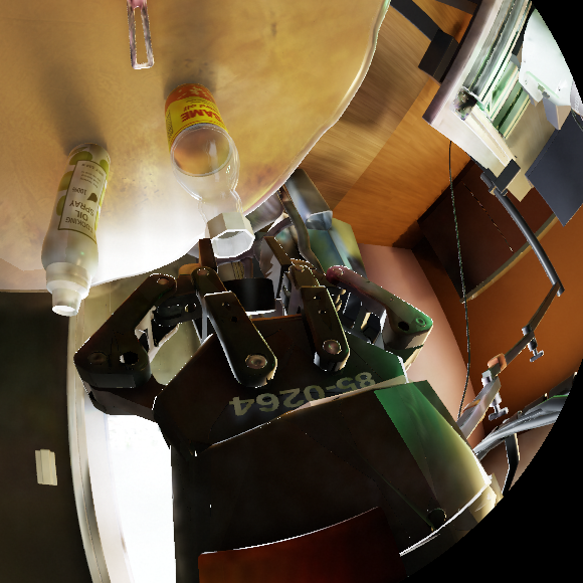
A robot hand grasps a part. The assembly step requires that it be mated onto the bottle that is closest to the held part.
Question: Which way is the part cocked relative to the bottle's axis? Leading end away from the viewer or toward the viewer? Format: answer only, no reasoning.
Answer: toward

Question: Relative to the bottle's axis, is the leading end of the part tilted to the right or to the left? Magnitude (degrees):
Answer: right, 9 deg

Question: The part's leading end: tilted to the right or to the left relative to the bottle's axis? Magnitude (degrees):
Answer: right, 9 deg

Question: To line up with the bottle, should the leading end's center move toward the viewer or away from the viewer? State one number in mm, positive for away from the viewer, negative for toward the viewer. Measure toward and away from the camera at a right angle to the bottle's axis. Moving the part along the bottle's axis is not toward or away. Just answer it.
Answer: +0.8

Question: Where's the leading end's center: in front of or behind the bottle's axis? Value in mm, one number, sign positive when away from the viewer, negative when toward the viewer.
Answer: -0.8
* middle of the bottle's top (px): (231, 244)
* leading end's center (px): (241, 283)
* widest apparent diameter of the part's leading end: 62 px
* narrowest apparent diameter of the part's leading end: 10 px
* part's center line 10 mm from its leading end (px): (243, 301)
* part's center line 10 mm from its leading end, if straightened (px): (245, 299)
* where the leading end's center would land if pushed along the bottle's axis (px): (230, 243)
